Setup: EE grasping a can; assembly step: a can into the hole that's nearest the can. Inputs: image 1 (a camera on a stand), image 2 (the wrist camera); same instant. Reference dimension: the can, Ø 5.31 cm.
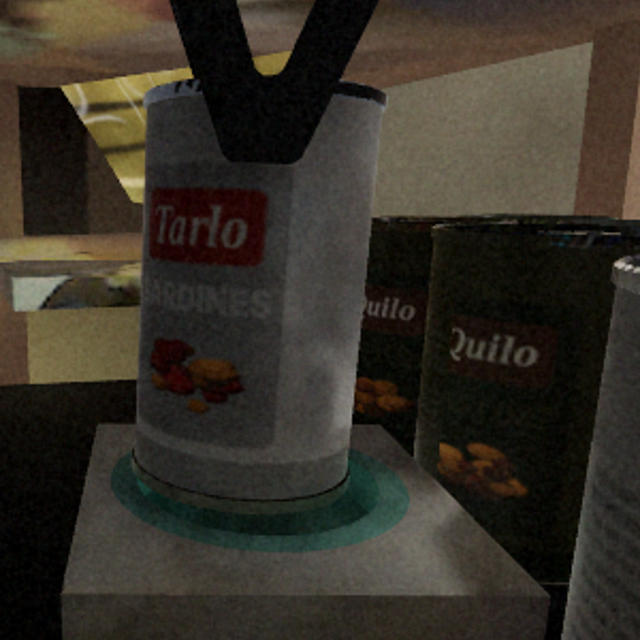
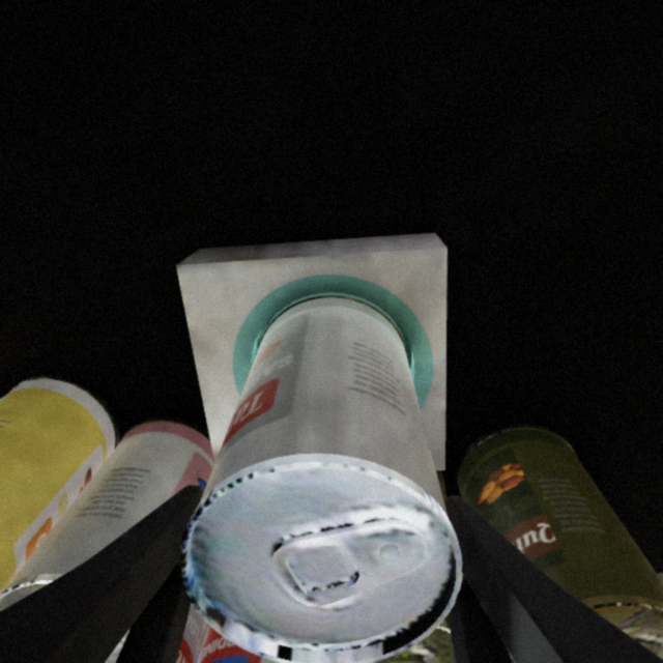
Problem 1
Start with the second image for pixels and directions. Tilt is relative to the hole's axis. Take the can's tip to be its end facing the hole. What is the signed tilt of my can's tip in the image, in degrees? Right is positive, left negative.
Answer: -1.6°
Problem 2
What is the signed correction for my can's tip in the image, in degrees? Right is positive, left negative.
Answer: 1.6°
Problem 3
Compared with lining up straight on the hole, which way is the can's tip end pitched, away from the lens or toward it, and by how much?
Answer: Toward the lens, 1.7°
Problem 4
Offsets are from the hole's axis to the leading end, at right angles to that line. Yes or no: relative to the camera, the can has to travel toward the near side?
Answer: No
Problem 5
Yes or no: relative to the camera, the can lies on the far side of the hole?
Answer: No
